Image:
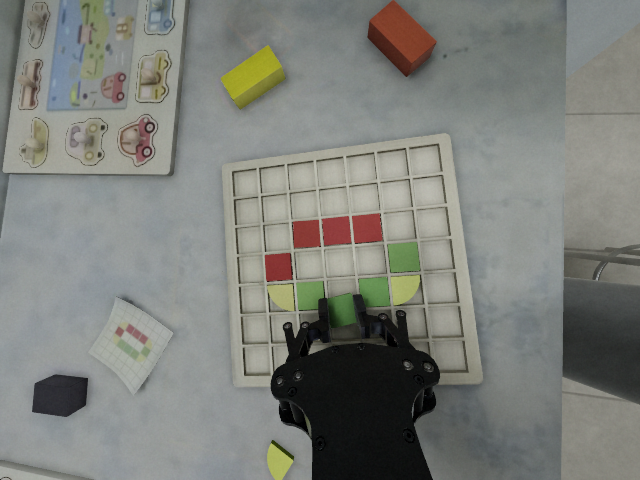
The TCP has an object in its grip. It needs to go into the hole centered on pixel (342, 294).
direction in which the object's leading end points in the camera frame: [0.05, 0.10, 0.99]
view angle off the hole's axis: 13.0°
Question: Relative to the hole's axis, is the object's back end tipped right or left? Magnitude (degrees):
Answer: Hard to tell from this view: probably between 2.0° left and 34.0° right. A closer look or another angle would help.
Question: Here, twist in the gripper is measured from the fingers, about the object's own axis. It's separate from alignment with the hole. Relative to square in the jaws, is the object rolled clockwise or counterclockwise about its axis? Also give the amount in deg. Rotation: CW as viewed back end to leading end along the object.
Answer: 7.6° counterclockwise
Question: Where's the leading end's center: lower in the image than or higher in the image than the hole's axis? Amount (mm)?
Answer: 13 mm lower
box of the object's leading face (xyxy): [323, 292, 358, 327]
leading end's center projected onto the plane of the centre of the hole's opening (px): (341,308)
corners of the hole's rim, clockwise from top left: (326,280), (355,278), (358,308), (329,309)
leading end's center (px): (341,309)
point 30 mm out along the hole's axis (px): (342,303)
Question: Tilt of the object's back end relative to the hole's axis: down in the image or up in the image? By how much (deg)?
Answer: Unclear from this view: somewhere between 26.0° up and 10.0° down. A closer look or another angle would help.
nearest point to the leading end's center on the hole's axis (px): (342,295)
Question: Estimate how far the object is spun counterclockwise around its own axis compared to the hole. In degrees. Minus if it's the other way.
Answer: +9.8
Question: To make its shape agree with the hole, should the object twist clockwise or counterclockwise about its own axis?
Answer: clockwise
